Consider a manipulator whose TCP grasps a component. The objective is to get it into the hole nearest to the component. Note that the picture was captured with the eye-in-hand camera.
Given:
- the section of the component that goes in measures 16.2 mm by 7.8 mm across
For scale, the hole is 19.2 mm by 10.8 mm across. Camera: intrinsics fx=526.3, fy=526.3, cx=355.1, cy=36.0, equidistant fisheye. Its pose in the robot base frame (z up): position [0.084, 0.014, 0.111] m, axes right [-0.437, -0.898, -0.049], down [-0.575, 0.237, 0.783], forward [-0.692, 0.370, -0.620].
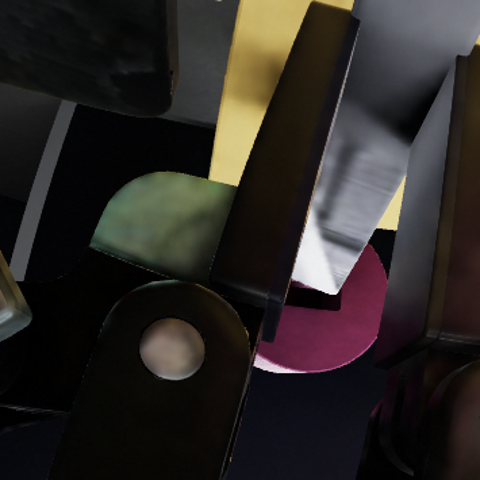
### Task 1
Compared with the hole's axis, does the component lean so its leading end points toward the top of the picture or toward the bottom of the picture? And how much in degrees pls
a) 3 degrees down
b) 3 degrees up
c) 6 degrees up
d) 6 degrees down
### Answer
d
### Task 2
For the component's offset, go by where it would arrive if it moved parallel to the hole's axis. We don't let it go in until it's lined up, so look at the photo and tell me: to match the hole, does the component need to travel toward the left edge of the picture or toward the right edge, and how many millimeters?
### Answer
Toward the left edge, 1.2 mm
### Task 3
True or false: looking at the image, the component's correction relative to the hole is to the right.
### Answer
False
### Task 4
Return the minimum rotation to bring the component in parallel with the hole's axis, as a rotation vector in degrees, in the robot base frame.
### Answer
[-4, -4, -6]
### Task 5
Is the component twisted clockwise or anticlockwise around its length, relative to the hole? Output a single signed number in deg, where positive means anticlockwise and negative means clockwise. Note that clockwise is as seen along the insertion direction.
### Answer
-16
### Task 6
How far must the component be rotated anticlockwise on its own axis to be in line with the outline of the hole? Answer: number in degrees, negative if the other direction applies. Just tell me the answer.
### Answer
16
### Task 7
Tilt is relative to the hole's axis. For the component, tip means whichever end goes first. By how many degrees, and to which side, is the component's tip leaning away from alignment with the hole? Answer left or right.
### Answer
5 degrees, right
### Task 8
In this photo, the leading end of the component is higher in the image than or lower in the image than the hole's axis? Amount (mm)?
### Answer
higher, 4.2 mm
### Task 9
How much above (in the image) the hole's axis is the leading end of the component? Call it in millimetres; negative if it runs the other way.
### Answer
4.2
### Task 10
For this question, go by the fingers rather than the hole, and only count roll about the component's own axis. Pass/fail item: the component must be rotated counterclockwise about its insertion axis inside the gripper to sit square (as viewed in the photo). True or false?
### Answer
True
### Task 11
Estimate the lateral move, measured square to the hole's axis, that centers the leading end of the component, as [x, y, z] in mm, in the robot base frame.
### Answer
[0.6, 0.7, 4.3]
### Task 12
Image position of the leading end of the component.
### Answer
(314, 275)
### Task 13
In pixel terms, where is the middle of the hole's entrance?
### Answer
(309, 290)
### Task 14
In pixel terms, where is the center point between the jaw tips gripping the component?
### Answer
(393, 76)
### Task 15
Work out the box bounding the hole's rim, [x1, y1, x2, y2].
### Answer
[274, 267, 342, 311]
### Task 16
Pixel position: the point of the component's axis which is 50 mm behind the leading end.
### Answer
(344, 206)
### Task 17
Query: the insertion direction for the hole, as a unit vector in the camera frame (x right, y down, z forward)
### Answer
[-0.28, 0.58, 0.76]
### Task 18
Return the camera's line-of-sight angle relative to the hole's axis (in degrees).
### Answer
15 degrees
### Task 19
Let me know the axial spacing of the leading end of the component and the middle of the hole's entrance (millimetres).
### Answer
1.0 mm
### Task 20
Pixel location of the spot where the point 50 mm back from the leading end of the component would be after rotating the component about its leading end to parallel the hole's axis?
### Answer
(366, 231)
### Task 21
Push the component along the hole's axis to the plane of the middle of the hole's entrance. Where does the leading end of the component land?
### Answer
(313, 276)
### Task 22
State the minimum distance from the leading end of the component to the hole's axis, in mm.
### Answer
4.4 mm
